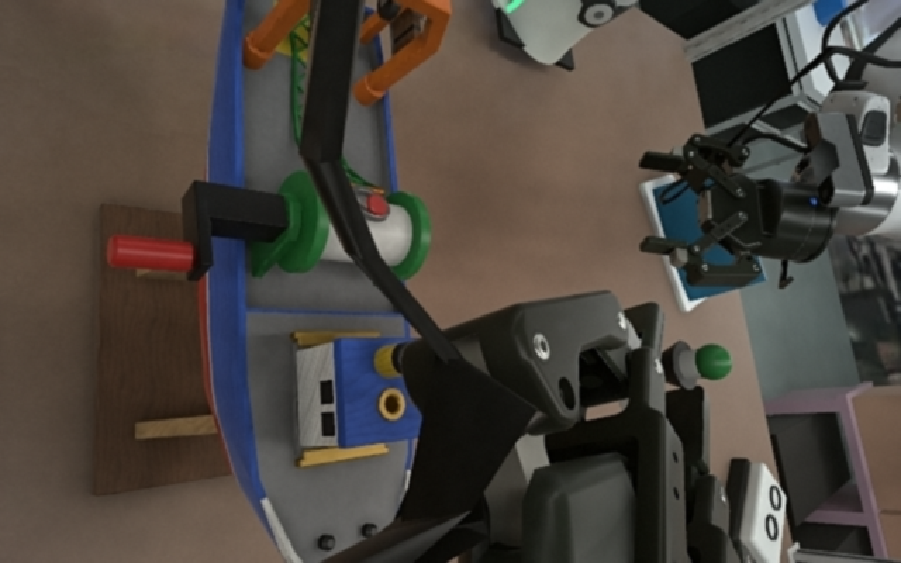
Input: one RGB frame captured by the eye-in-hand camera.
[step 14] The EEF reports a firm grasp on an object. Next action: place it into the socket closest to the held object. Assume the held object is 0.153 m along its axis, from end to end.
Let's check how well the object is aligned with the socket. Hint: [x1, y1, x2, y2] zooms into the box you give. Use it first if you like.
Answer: [320, 330, 470, 480]
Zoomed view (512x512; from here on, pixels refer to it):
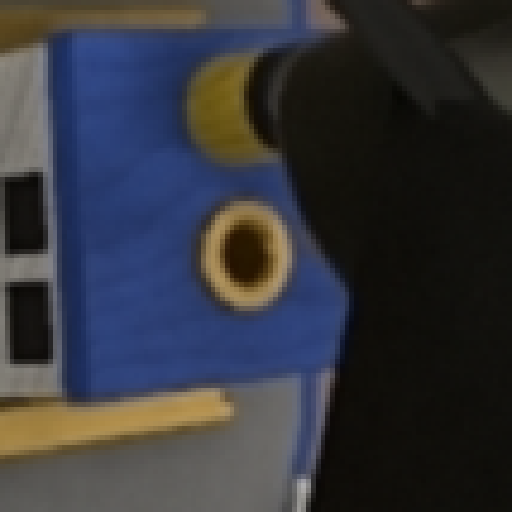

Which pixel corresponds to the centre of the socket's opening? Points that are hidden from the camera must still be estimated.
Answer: (248, 254)

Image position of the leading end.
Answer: (315, 234)

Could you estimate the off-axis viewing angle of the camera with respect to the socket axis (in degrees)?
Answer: 37

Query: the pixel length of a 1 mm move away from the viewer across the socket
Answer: 5.3

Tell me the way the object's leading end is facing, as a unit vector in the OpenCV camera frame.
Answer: [-0.67, 0.22, 0.71]

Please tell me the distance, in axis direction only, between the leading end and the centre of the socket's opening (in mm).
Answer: 22.2

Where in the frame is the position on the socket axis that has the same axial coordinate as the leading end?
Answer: (340, 245)

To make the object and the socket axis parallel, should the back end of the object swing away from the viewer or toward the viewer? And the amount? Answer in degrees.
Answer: Unclear from this view: somewhere between 4° toward and 32° away. A closer look or another angle would help.

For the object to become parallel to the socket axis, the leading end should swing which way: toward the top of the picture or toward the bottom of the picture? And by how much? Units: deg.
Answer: Unclear from this view: somewhere between 25° up and 11° down. A closer look or another angle would help.

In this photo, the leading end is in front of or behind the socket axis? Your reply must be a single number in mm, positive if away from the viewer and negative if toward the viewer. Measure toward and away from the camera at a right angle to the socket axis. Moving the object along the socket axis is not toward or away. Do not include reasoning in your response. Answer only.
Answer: -4.4
